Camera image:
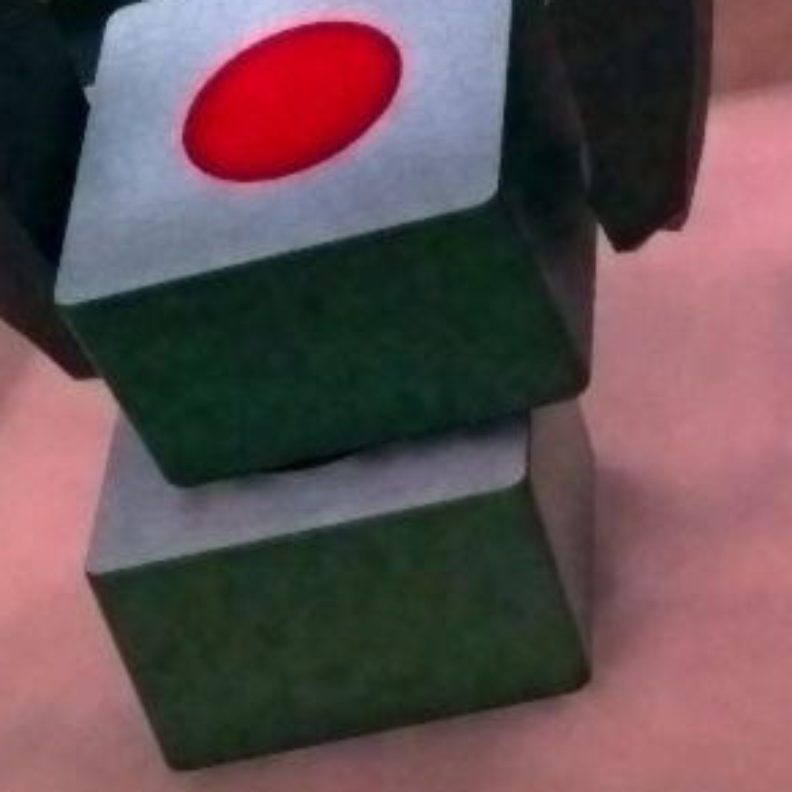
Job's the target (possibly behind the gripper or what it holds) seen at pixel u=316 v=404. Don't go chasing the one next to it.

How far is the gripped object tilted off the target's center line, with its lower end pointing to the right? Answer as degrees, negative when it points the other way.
+7
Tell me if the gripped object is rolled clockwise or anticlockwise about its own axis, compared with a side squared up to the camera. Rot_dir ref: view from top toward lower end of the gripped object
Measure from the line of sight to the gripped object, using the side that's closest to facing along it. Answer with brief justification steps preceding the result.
Across its lower end, its midline runs from (190, 341) to (601, 243)
Square to the camera, that would run from (196, 394) to (588, 192)
So it's rolled about 22° clockwise
Final answer: clockwise
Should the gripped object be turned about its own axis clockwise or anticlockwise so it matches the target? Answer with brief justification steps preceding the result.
Across its lower end, its midline runs from (190, 341) to (601, 243)
Matched to the target, that would run from (189, 354) to (600, 231)
So it's rolled about 5° clockwise
Final answer: anticlockwise
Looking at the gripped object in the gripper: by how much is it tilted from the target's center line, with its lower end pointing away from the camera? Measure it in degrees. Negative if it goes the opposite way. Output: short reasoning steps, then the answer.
If it were straight, the gripped object would be seen about 62° from end-on
It's seen about 53° from end-on
Its top leans 62 - 53 = 9° nearer to the camera, so its lower end points further from the camera
Final answer: +9
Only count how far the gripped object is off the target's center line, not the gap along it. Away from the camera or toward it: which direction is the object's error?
Away from the camera.
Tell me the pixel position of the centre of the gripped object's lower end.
(392, 293)
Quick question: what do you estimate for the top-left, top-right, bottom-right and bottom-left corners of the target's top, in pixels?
(128, 336), (537, 247), (527, 481), (75, 576)
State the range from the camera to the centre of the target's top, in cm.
29.1 cm
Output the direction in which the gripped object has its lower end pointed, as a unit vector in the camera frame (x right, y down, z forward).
[0.29, 0.61, 0.74]
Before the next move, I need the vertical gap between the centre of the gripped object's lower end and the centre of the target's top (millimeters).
5.1 mm
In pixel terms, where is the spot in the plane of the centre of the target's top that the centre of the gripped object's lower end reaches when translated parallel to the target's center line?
(410, 344)
